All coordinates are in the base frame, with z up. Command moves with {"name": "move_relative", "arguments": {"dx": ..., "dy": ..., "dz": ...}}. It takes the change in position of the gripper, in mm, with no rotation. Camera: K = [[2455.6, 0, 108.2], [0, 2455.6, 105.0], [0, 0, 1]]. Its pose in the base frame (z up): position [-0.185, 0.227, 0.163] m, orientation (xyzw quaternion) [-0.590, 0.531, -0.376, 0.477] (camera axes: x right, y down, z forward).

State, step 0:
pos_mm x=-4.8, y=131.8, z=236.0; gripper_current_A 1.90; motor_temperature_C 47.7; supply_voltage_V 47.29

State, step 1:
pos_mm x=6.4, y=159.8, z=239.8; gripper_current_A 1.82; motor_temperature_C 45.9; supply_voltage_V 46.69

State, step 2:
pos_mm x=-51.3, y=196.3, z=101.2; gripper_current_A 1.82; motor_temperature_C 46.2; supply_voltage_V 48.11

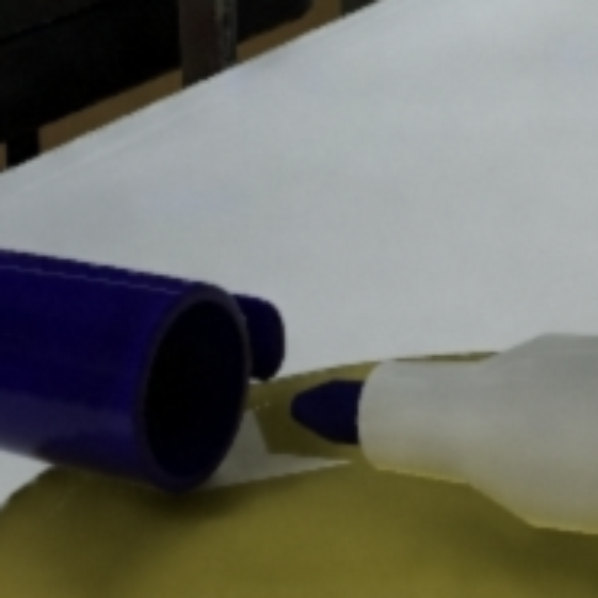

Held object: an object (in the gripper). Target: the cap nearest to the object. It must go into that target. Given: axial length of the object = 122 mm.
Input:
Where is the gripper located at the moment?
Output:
x=-51.3, y=196.3, z=101.2
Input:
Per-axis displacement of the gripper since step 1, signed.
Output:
x=-57.7, y=36.5, z=-138.6
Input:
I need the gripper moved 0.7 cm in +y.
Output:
{"name": "move_relative", "arguments": {"dx": 0.0, "dy": 7.0, "dz": 0.0}}
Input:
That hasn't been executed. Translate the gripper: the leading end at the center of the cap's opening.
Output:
{"name": "move_relative", "arguments": {"dx": 9.9, "dy": 8.1, "dz": -2.7}}
